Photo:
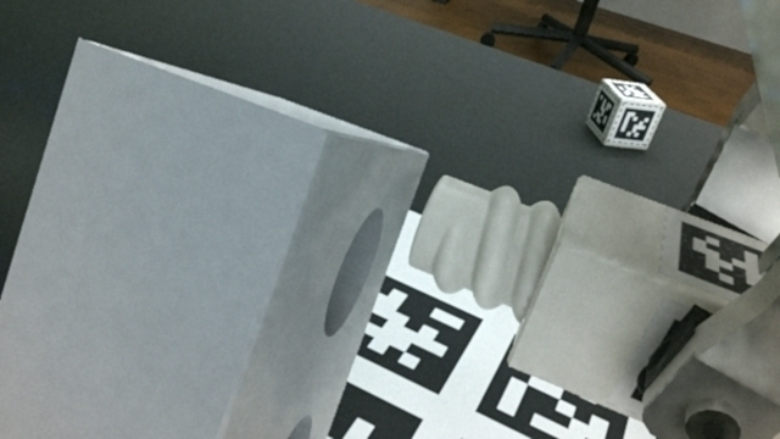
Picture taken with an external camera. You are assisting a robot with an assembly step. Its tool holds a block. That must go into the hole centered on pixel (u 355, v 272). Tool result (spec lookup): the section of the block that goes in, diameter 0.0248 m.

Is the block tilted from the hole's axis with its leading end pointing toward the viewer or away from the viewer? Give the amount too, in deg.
1.1° toward
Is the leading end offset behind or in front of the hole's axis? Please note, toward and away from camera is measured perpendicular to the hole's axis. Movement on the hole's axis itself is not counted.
Behind
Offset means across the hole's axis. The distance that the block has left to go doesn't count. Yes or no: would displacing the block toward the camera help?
Yes
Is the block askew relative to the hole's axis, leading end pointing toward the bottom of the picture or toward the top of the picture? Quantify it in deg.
0.5° up
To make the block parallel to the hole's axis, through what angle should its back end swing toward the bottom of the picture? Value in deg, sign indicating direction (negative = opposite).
-0.5
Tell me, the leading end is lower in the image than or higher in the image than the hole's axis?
Higher
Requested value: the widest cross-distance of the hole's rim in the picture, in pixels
139
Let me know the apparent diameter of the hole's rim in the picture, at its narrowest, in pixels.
29
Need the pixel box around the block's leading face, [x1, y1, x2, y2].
[407, 174, 445, 265]
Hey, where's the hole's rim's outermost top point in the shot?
(380, 208)
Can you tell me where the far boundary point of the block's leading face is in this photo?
(431, 224)
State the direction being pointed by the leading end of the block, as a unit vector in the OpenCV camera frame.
[-0.91, -0.36, 0.17]
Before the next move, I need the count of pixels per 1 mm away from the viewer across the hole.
1.1
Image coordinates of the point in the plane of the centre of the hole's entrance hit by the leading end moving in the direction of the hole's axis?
(391, 206)
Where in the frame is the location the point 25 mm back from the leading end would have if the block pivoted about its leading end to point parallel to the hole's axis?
(543, 265)
